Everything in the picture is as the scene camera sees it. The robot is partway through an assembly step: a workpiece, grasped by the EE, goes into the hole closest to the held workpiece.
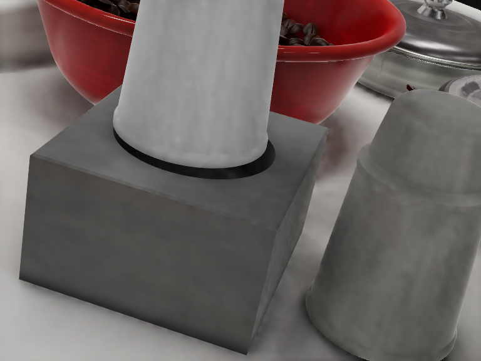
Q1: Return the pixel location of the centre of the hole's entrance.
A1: (195, 139)
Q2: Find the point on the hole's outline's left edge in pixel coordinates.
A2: (114, 124)
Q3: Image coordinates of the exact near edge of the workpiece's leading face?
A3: (183, 166)
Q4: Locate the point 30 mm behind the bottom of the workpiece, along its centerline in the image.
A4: (206, 36)
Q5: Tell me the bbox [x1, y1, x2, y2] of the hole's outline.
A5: [113, 105, 275, 179]
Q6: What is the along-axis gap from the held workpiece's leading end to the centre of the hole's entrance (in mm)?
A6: 0.9 mm
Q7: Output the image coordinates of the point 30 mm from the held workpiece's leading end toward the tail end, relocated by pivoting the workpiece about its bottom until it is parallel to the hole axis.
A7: (207, 36)
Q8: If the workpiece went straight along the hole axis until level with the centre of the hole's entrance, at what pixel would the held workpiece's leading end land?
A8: (189, 135)
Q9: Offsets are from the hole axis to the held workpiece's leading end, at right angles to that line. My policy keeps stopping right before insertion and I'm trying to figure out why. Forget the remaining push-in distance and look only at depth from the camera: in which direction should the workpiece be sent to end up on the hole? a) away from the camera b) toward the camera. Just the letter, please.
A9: b
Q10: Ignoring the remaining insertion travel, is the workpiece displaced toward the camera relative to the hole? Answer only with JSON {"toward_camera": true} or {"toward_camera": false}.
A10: {"toward_camera": false}
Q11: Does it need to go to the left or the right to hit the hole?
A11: right
